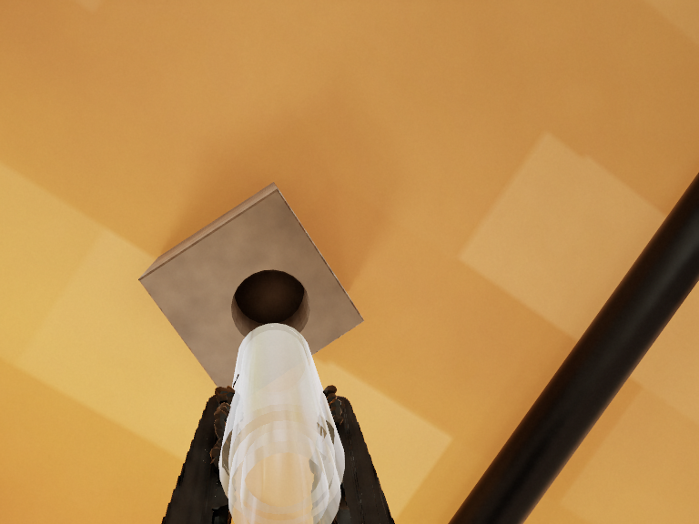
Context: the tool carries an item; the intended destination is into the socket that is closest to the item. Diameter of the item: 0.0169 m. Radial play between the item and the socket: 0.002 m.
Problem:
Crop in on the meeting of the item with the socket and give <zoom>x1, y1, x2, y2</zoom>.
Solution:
<zoom>140, 234, 430, 524</zoom>
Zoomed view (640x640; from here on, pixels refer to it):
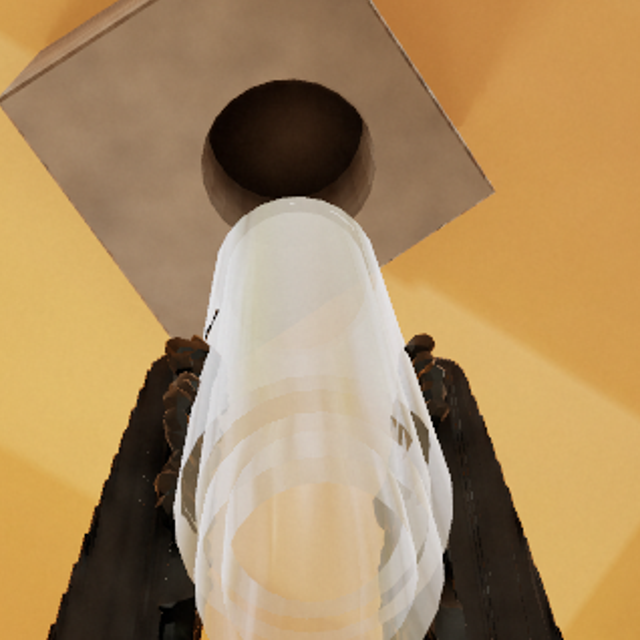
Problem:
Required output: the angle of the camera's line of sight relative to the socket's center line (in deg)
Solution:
13 degrees
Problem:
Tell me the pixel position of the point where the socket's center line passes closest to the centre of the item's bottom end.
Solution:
(294, 217)
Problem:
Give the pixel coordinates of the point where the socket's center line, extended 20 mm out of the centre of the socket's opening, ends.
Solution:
(293, 206)
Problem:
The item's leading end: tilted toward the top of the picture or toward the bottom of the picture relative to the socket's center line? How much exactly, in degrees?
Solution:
Down, 5 degrees
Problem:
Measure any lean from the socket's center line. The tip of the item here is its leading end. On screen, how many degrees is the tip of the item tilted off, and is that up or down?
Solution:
5°, down
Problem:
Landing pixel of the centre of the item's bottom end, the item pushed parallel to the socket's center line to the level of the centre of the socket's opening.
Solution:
(291, 214)
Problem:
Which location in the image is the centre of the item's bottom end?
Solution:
(296, 274)
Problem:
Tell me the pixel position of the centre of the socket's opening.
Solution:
(289, 164)
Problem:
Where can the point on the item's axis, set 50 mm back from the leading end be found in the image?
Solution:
(307, 420)
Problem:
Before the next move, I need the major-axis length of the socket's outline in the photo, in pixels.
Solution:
175 px
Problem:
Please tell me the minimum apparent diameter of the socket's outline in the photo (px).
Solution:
168 px
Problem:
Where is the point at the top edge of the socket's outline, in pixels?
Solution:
(287, 78)
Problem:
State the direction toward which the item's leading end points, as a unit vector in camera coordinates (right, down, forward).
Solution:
[-0.13, -0.07, 0.99]
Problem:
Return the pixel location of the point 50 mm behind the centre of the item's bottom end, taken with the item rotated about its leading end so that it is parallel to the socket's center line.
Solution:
(313, 479)
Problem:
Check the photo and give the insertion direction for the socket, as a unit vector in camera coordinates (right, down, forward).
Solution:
[-0.13, -0.16, 0.98]
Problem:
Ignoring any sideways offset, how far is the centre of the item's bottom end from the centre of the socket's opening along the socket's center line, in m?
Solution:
Hard to tell when looking along the axis: probably 0.009 to 0.028 m. A side view would settle it.
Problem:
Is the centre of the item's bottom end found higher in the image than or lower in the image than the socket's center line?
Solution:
Lower
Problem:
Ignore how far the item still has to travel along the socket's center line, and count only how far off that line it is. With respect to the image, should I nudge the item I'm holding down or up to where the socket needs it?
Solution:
up
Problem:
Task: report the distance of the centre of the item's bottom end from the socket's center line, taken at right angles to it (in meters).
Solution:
0.006 m
